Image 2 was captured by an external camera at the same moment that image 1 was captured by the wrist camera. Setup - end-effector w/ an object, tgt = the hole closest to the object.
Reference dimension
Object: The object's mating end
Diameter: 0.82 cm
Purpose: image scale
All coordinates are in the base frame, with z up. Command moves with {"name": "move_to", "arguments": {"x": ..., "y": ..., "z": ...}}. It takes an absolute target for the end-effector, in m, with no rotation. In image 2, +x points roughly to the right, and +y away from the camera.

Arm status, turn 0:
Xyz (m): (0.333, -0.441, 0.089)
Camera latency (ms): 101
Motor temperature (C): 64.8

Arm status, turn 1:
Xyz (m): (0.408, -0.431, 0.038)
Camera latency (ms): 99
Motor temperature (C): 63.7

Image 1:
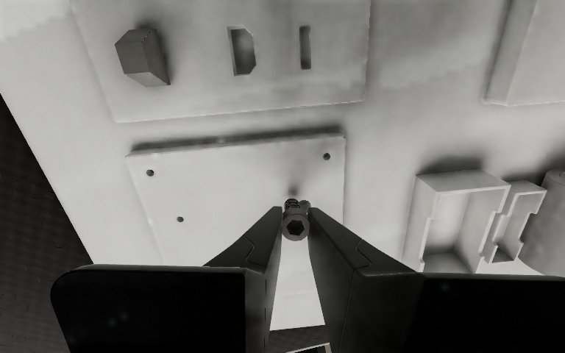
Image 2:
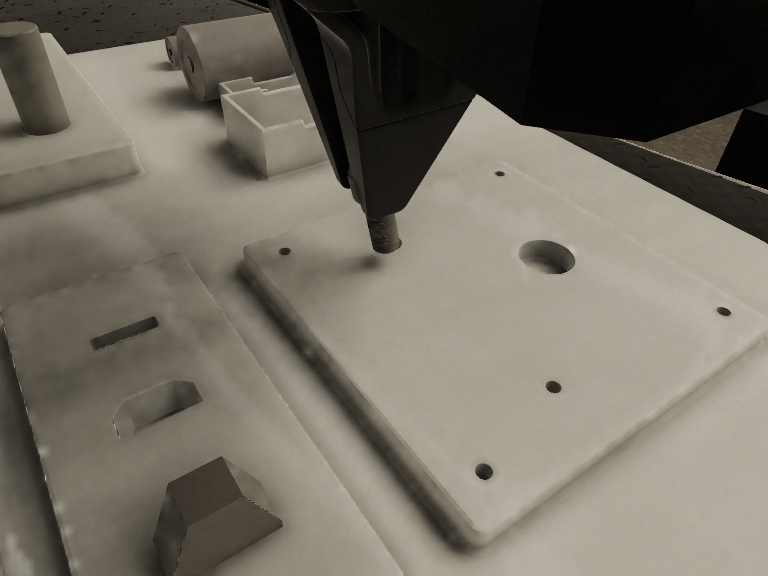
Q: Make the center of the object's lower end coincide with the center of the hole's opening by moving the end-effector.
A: {"name": "move_to", "arguments": {"x": 0.408, "y": -0.422, "z": 0.033}}
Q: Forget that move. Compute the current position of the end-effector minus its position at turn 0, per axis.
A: (0.075, 0.010, -0.051)
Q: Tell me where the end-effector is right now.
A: (0.408, -0.431, 0.038)
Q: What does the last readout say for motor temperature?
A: 63.7 C
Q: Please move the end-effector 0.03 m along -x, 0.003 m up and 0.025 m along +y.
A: {"name": "move_to", "arguments": {"x": 0.378, "y": -0.406, "z": 0.041}}
